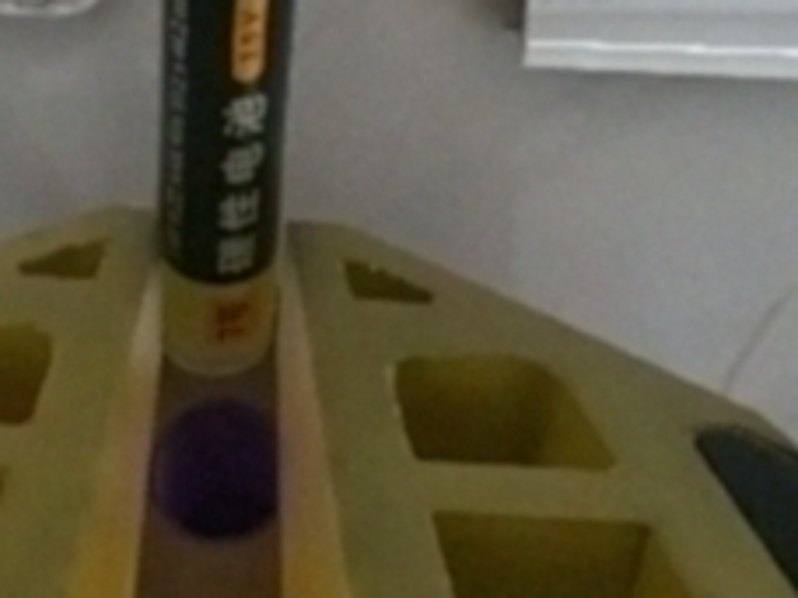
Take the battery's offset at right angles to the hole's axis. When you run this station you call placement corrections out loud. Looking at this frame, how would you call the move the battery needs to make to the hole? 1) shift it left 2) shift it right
1
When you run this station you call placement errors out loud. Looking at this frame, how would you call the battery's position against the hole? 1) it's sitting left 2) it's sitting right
2
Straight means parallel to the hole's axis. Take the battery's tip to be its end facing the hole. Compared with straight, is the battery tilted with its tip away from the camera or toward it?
It's tilted with its tip toward the camera.
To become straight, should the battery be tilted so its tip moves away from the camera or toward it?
It should be tilted so its tip moves away from the camera.
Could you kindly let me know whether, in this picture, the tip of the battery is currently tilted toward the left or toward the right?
The tip is tilted toward the left.
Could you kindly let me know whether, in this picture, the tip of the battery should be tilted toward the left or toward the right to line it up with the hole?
The tip should be tilted toward the right.
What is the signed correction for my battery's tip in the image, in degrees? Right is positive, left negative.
7°
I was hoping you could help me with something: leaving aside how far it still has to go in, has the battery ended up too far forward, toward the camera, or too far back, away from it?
back
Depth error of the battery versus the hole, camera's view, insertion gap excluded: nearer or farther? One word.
farther
